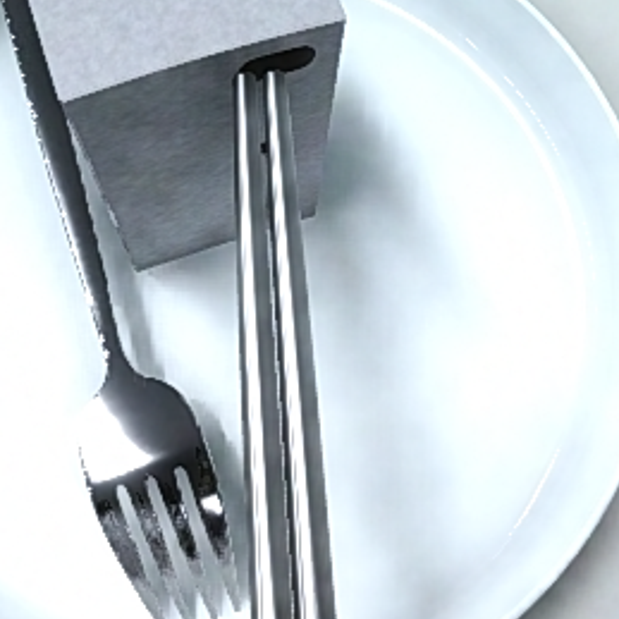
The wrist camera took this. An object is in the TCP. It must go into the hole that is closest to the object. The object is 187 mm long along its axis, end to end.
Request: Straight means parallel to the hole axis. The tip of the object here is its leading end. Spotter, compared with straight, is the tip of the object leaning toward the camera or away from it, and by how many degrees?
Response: Away from the camera, 2°
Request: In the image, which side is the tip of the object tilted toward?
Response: Right
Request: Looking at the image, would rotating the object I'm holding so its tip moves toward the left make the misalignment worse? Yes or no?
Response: No
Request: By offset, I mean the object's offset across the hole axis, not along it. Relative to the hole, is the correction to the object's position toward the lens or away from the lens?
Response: Away from the lens
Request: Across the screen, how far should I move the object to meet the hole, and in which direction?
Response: 2.8 mm to the right
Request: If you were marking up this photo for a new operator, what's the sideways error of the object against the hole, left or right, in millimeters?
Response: Left, 2.8 mm
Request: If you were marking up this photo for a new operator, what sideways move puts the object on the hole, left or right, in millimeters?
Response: Right, 2.8 mm
